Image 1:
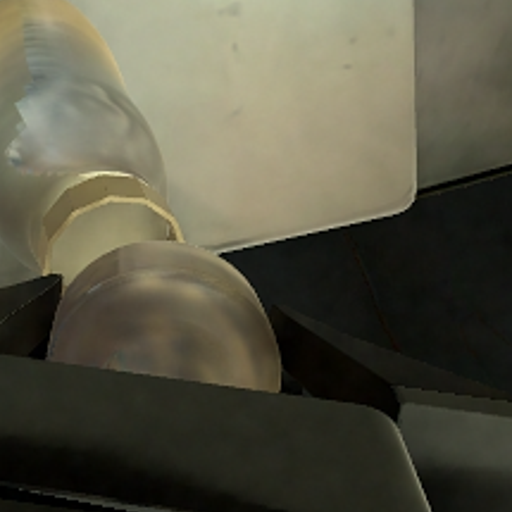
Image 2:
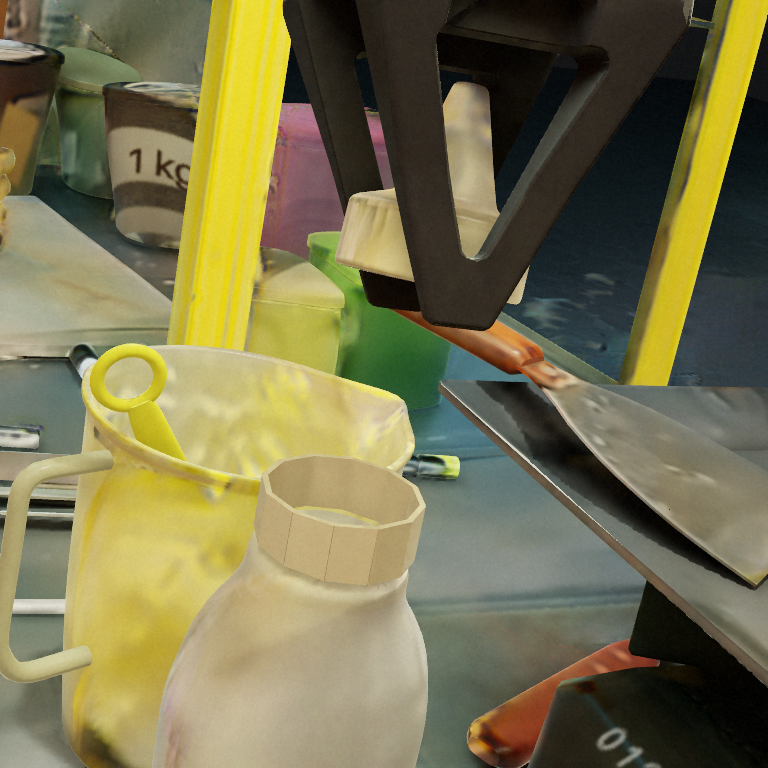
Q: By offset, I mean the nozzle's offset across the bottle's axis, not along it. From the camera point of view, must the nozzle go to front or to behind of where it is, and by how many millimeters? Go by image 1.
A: To behind, 10.9 mm
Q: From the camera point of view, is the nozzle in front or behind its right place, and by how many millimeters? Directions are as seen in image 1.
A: In front, 10.9 mm
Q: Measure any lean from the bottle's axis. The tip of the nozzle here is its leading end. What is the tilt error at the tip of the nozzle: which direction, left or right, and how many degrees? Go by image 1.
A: Right, 12°
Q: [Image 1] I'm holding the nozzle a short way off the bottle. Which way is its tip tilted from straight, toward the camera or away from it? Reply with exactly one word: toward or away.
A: away
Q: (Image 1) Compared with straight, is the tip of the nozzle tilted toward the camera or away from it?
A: The tip is tilted 12° away from the camera.
